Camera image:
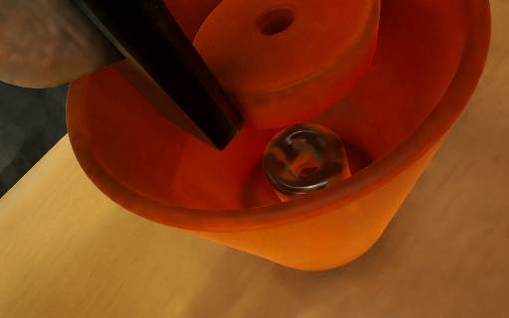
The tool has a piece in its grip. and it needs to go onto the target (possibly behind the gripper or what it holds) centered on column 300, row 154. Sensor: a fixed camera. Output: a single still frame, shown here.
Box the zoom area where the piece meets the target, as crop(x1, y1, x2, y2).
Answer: crop(170, 0, 470, 300)
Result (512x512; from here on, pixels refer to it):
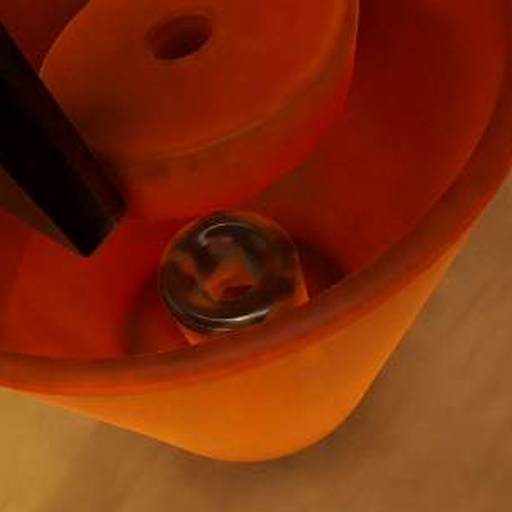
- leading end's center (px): (194, 99)
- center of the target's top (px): (223, 264)
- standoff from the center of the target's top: 4.24 cm
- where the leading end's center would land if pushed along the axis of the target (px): (246, 264)

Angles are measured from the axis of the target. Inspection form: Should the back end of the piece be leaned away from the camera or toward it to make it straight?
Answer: The back end should be leaned 2° toward the camera.

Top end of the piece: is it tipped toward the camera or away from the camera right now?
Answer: away

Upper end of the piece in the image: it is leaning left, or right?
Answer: left

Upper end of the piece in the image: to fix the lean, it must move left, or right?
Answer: right

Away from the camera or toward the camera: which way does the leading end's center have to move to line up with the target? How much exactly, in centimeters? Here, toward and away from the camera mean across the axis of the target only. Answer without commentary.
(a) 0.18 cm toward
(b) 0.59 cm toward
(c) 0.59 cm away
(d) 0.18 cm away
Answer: d

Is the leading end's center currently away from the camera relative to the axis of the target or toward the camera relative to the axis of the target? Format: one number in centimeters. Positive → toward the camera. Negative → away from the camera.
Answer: 0.18
